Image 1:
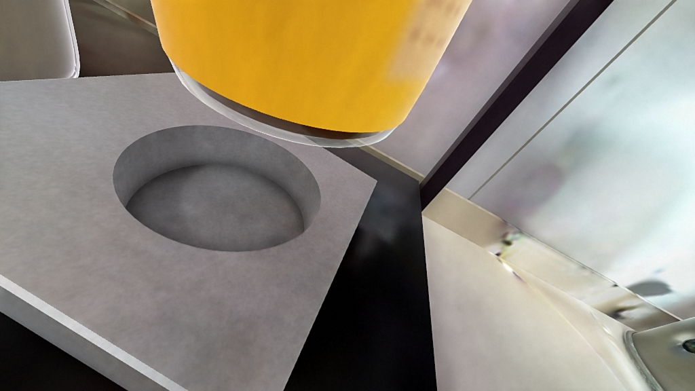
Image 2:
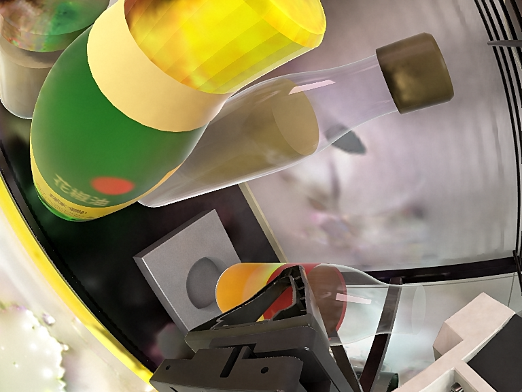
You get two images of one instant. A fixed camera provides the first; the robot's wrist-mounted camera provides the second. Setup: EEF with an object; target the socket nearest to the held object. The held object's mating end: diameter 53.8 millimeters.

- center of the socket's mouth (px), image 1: [237, 175]
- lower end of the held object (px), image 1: [299, 89]
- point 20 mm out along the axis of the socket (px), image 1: [250, 118]
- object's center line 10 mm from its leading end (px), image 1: [308, 45]
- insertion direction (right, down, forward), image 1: [-0.43, 0.71, 0.56]
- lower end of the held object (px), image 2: [238, 291]
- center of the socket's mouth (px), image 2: [210, 284]
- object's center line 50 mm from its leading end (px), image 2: [276, 298]
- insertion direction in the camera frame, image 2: [-0.74, 0.16, 0.66]
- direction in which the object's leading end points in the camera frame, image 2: [-0.63, 0.18, 0.75]
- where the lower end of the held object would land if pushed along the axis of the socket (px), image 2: [217, 288]
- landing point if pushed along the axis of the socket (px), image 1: [268, 184]
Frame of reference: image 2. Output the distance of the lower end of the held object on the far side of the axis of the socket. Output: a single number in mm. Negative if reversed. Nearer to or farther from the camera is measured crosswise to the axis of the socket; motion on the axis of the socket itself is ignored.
9
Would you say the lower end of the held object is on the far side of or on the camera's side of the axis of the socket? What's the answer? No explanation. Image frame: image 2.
far side
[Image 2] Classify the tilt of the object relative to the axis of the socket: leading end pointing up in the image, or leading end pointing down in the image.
up
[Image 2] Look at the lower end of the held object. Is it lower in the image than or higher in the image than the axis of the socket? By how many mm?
lower, 3 mm
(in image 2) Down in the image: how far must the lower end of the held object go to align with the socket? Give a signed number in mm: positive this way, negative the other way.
-3
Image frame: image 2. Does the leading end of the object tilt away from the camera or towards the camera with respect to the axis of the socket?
away
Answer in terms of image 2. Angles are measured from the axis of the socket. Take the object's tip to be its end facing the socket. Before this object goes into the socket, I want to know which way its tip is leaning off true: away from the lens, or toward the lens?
Away from the lens
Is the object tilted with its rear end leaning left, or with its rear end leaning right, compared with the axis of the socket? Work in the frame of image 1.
left
